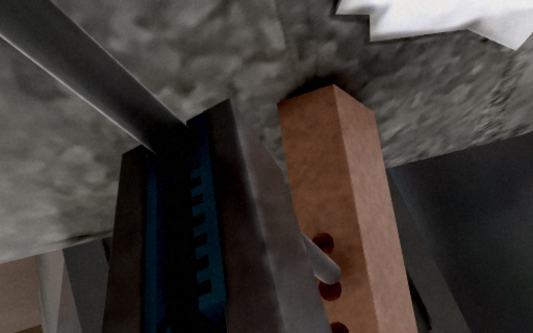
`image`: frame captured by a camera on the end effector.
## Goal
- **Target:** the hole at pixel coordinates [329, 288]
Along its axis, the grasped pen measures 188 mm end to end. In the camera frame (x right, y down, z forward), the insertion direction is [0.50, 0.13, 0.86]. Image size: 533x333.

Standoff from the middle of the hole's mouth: 5.1 mm
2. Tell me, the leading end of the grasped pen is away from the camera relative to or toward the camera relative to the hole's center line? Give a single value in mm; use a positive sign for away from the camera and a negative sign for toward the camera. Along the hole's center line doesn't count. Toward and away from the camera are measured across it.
-4.1
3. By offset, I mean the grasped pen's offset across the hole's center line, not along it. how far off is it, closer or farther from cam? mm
closer, 4.1 mm
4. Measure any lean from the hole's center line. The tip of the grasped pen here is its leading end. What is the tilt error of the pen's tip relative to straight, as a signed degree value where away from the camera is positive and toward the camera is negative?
+9.2°
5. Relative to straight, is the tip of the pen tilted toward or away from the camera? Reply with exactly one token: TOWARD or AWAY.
AWAY
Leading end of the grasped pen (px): (332, 275)
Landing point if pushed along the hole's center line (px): (337, 274)
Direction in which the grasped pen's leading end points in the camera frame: [0.39, 0.42, 0.82]
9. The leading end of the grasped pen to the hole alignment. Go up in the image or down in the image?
Down
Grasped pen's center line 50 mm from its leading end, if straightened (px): (259, 286)
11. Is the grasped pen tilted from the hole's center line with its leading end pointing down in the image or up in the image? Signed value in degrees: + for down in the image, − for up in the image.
15.4
